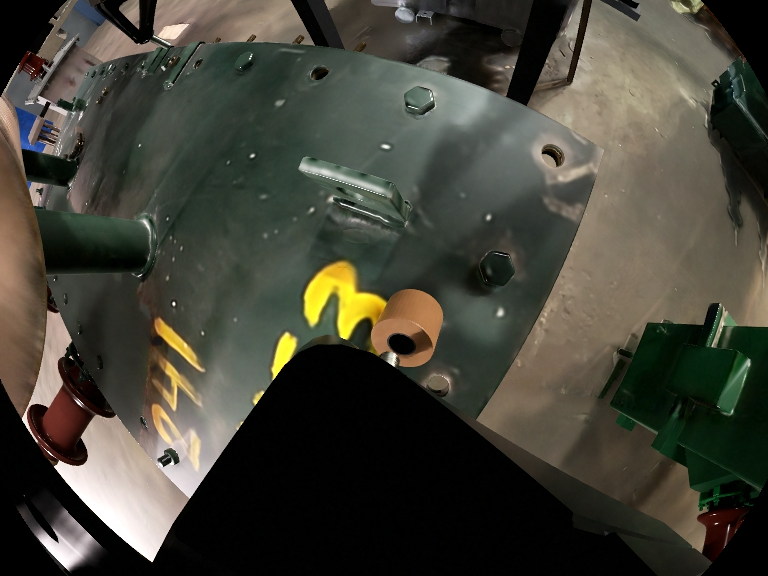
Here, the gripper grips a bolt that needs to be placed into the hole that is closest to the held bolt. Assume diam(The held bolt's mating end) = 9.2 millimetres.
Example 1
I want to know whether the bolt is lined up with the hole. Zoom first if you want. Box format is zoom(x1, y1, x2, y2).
zoom(340, 300, 440, 400)
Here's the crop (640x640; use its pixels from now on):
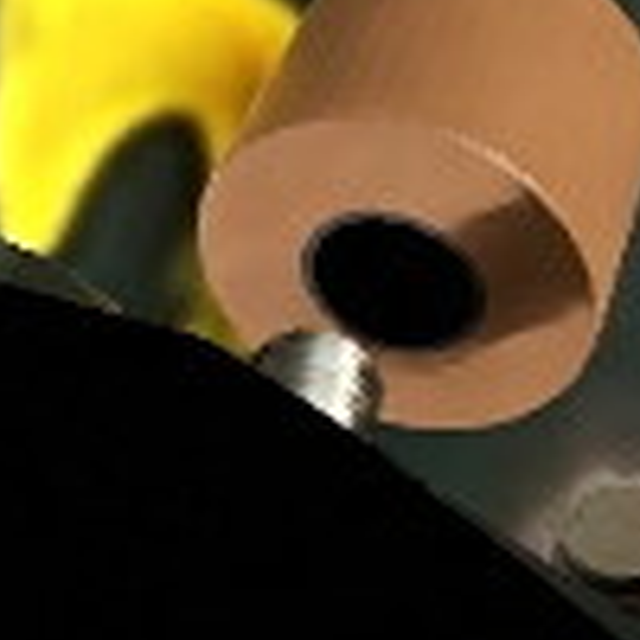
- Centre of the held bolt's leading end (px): x=312, y=385
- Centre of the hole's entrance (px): x=392, y=284
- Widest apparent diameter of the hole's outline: 169 px
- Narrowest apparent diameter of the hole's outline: 117 px
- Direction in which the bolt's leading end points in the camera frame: [0.11, -0.27, 0.96]
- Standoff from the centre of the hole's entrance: 0.41 cm
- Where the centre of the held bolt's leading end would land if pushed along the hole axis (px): x=331, y=343
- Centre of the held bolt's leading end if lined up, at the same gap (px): x=374, y=327
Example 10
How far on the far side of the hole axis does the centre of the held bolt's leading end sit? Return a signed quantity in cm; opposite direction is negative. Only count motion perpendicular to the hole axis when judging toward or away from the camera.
+0.76
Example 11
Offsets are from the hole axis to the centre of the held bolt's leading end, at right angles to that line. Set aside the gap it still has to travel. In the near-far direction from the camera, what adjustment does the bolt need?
Move it nearer the camera.
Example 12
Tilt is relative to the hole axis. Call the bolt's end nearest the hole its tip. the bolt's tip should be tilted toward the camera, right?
yes
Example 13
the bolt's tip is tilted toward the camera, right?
no
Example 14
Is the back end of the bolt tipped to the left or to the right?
right
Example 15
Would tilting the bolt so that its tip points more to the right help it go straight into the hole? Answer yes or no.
yes
